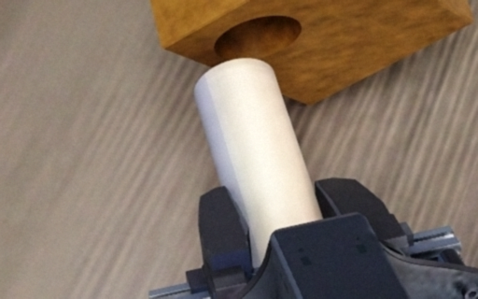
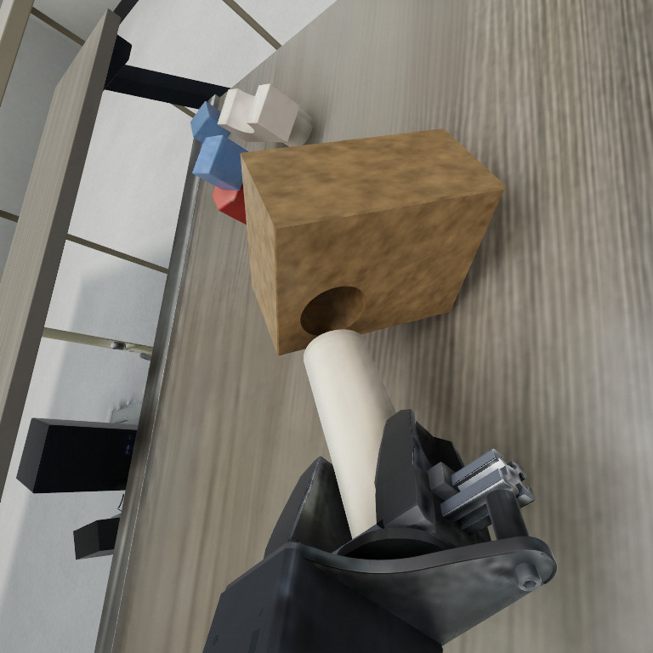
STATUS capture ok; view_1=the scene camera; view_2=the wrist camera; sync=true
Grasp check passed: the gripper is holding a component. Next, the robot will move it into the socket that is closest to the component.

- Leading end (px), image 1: (233, 82)
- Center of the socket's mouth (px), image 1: (257, 38)
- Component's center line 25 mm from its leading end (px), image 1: (251, 140)
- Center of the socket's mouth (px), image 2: (334, 312)
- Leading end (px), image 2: (334, 351)
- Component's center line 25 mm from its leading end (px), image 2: (350, 395)
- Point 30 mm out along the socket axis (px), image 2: (360, 364)
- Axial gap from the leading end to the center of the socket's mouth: 12.8 mm
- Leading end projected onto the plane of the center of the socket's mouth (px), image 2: (325, 330)
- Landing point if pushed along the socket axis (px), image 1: (225, 51)

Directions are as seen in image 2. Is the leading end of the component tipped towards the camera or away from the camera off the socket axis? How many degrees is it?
9° away

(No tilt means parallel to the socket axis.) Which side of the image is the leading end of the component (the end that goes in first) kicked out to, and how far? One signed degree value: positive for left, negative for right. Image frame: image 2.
-4°

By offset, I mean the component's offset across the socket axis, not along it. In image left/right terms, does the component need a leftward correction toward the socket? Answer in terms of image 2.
No

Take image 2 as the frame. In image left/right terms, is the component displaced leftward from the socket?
Yes

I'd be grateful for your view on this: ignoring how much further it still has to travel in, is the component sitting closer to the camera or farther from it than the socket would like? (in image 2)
farther

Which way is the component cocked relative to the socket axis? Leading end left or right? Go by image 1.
Left

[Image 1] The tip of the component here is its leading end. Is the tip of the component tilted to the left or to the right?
The tip is tilted to the left.

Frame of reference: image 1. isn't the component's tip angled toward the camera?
no

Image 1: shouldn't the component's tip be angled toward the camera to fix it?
yes
